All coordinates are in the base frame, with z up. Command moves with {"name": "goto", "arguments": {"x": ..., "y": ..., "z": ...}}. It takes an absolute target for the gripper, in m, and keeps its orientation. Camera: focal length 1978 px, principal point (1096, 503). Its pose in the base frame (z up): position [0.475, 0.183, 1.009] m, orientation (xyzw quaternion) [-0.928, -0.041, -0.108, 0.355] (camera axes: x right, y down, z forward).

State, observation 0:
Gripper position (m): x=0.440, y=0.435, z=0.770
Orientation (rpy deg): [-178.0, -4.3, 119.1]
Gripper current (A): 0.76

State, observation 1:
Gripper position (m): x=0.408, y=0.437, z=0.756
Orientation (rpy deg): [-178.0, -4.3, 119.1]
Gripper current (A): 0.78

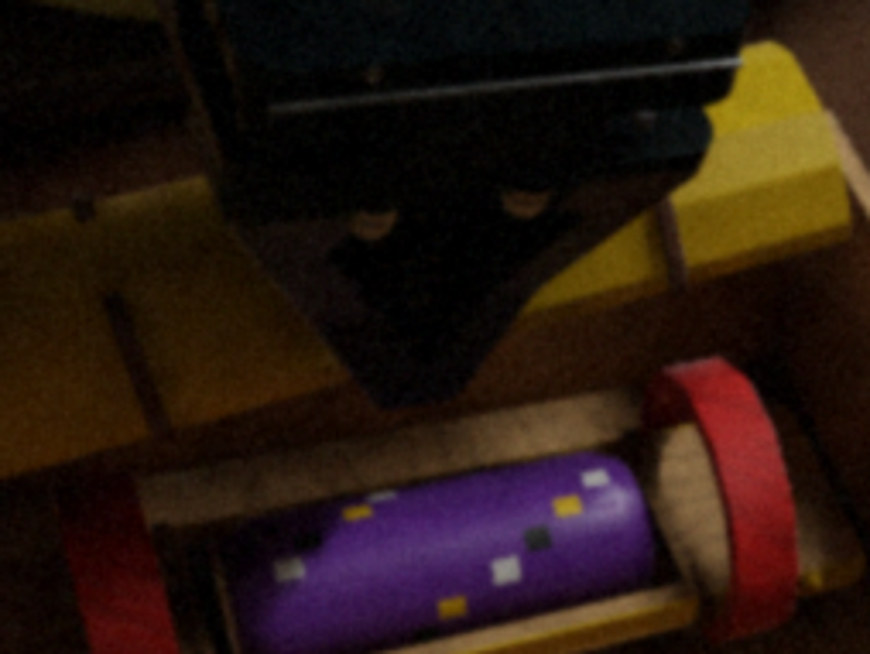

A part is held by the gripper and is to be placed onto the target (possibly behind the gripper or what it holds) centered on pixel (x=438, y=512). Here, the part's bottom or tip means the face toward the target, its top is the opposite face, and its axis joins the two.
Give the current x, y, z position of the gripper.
x=0.408, y=0.437, z=0.756
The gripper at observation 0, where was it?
x=0.440, y=0.435, z=0.770
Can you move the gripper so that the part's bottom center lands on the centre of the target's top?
{"name": "goto", "arguments": {"x": 0.420, "y": 0.411, "z": 0.724}}
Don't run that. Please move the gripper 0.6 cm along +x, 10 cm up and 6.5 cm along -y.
{"name": "goto", "arguments": {"x": 0.414, "y": 0.372, "z": 0.856}}
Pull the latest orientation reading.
[-178.0, -4.3, 119.1]
